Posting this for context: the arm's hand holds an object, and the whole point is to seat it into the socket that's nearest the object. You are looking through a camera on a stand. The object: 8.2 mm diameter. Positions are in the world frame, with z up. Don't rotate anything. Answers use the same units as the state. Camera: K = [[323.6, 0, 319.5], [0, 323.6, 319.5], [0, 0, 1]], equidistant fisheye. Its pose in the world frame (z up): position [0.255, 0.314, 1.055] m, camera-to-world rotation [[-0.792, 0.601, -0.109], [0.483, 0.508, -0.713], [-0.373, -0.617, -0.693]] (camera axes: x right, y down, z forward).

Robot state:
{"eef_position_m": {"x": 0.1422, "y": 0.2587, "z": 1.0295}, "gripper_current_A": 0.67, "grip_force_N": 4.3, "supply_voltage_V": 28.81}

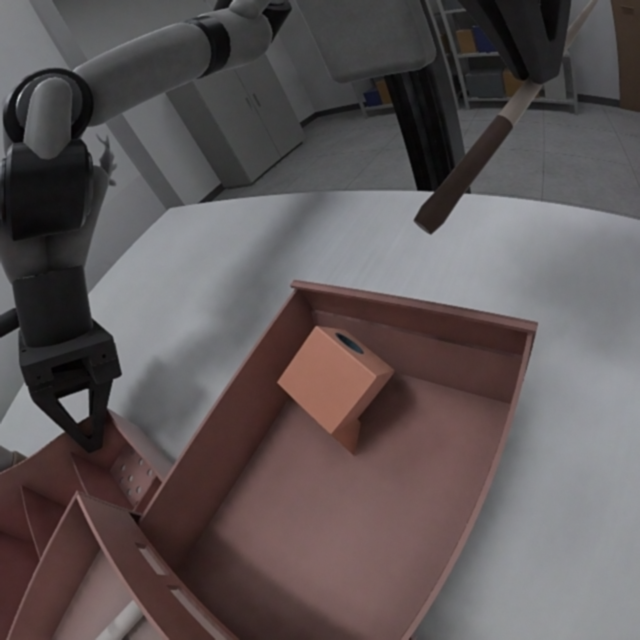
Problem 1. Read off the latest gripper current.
0.67 A
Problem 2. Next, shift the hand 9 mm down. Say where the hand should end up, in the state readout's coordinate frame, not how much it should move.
{"x": 0.1422, "y": 0.2587, "z": 1.0205}
